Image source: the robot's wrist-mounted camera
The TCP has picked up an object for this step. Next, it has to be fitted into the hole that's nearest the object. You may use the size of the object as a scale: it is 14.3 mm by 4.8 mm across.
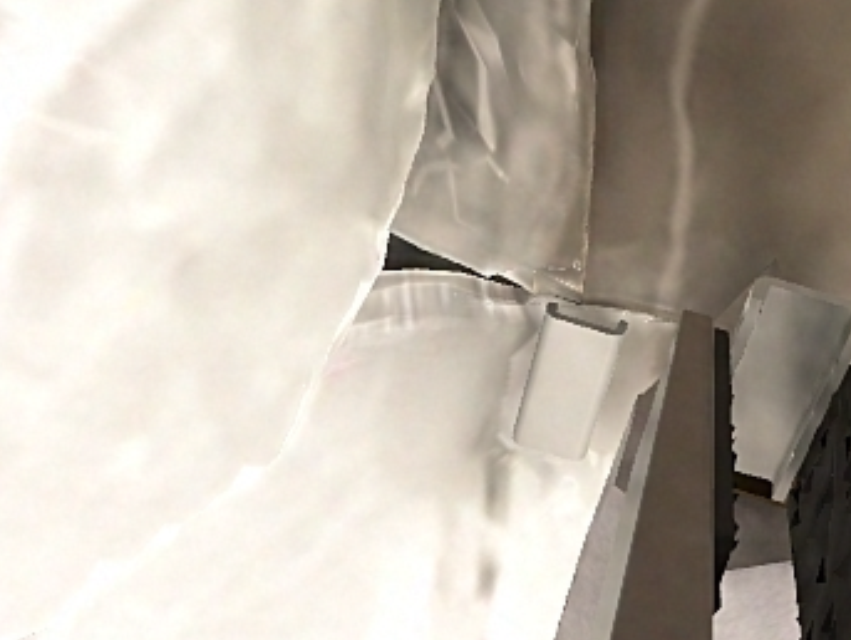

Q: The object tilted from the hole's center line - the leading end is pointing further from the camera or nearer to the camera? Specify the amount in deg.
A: 2 degrees further

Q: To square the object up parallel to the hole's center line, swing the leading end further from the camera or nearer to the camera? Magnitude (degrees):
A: 2 degrees nearer

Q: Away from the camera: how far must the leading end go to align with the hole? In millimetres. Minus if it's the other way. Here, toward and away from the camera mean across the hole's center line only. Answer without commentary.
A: 4.0

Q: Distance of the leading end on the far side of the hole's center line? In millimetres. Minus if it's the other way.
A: -4.0

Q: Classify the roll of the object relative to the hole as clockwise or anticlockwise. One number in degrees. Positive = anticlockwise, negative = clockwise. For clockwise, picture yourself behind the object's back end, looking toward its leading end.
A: 3
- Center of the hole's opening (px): (737, 470)
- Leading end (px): (733, 475)
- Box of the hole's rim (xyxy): [676, 441, 792, 505]
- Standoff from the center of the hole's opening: 2.8 mm
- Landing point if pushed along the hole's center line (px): (727, 489)
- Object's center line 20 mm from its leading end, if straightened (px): (781, 366)
